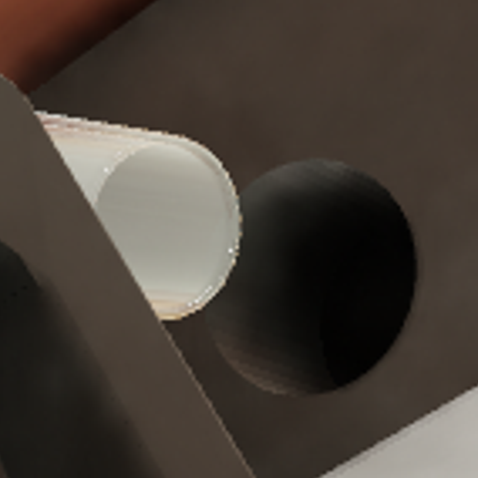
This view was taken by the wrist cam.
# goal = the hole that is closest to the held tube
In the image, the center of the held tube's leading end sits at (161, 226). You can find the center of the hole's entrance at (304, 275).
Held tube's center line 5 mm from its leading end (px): (116, 222)
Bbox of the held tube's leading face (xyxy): [86, 134, 241, 319]
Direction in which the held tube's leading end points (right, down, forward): [0.64, 0.14, 0.75]
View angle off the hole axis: 30 degrees
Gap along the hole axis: 0.0154 m
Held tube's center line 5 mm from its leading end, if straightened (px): (118, 209)
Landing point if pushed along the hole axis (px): (279, 274)
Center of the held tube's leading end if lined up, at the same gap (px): (187, 227)
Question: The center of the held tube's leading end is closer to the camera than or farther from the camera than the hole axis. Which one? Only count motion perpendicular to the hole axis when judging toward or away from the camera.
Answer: Farther
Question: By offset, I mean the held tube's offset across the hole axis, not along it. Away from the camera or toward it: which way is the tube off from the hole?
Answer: away
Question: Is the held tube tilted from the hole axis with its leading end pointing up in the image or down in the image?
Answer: Up
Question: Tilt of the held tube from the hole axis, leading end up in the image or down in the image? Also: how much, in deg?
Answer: Up, 9 degrees
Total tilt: 9 degrees
